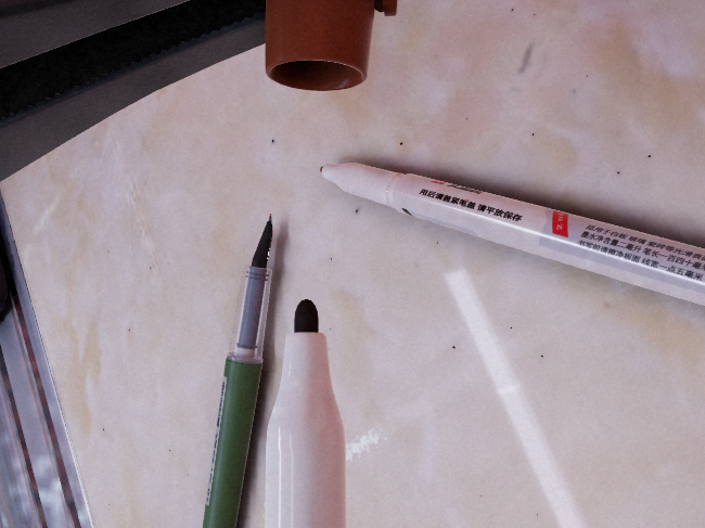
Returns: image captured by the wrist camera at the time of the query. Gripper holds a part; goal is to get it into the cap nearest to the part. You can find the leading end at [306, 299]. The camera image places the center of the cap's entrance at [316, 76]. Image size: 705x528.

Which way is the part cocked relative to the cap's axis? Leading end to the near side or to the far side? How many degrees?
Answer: Far side, 2°
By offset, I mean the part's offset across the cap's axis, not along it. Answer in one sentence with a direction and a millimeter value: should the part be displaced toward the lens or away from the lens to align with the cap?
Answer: It should be displaced 5 mm away from the lens.
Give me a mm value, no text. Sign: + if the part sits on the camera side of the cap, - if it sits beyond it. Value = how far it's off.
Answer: 5
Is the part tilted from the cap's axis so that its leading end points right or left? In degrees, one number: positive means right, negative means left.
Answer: -3
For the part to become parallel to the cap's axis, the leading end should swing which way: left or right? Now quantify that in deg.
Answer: Right, 3°
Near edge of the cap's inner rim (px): [316, 60]
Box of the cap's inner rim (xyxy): [271, 60, 361, 89]
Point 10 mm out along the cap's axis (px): [310, 174]
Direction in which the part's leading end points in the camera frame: [0.00, -1.00, -0.08]
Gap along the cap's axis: 23 mm
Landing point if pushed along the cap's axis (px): [320, 58]
